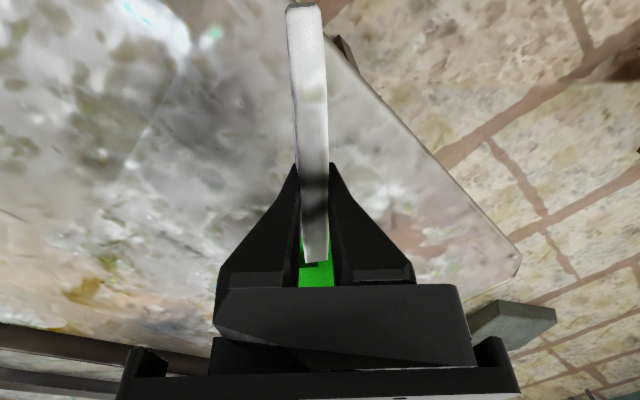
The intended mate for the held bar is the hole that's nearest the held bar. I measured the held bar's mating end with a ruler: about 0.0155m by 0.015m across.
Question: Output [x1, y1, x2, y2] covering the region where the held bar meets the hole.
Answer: [270, 210, 370, 310]
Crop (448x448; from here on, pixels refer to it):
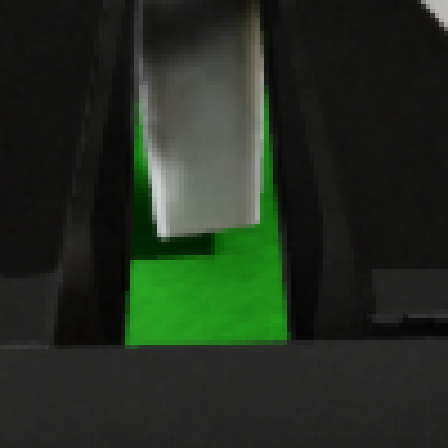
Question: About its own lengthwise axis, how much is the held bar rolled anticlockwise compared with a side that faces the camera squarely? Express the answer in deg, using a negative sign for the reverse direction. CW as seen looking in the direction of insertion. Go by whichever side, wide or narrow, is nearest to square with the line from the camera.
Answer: 7
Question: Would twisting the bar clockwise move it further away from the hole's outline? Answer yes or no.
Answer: No
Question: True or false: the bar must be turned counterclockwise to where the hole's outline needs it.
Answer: False
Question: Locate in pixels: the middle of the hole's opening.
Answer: (163, 205)
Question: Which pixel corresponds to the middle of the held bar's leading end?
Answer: (201, 188)
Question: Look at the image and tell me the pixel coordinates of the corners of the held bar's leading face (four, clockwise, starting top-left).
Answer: (143, 152), (242, 136), (261, 227), (158, 243)
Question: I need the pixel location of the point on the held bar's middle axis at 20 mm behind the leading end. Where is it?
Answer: (198, 115)
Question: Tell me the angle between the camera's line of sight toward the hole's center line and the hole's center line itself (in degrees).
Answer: 28
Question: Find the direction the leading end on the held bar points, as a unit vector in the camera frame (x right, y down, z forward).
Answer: [0.01, 0.62, 0.79]
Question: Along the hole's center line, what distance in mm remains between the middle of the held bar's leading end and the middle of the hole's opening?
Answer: 5 mm
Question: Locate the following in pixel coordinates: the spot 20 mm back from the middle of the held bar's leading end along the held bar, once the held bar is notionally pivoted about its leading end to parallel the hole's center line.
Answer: (198, 117)
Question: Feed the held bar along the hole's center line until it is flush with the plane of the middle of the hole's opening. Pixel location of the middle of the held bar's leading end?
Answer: (202, 204)
